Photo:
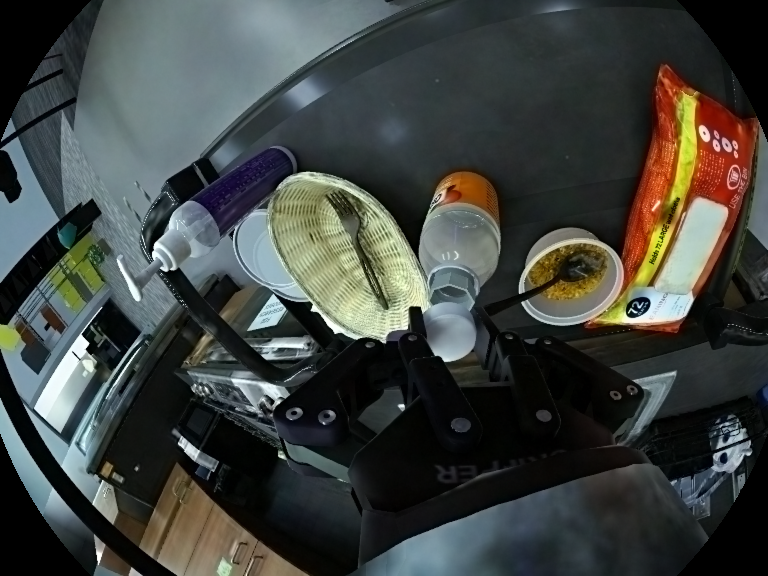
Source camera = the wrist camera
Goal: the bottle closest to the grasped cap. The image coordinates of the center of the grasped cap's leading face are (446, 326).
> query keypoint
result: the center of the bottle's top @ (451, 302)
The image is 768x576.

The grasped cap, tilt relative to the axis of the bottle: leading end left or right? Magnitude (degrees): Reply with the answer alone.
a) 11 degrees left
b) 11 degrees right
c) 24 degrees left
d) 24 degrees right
a
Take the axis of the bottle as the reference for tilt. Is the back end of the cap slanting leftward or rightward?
It slants rightward.
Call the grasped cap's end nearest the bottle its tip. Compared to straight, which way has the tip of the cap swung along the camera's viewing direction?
Away from the camera
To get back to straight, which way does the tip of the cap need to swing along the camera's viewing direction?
Toward the camera
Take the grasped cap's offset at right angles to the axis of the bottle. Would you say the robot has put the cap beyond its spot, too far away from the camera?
Yes
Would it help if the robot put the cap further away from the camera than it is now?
No
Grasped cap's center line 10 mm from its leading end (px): (447, 336)
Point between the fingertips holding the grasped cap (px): (444, 320)
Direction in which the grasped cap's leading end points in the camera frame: [0.09, -0.47, 0.88]
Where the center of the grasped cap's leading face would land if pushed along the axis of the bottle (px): (448, 313)
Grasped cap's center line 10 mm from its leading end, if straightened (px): (443, 339)
